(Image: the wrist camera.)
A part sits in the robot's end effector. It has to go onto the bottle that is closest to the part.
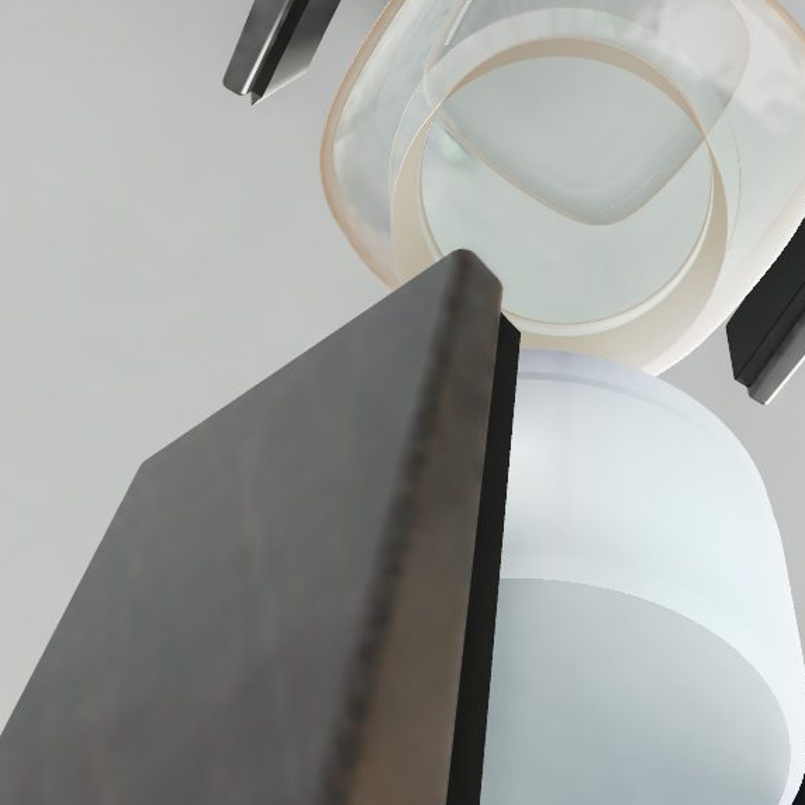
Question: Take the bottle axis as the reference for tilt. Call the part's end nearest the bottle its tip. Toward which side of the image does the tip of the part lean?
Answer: Left

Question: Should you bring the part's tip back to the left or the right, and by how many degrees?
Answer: The right, 4°

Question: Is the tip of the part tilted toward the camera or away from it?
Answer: toward

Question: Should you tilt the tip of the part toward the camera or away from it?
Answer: away

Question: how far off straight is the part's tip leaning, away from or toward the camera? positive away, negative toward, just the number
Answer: -16°

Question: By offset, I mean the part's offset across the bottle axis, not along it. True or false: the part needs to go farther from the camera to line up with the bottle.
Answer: False

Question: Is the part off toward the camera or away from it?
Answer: away

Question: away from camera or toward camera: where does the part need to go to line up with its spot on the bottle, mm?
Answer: toward camera, 17.0 mm
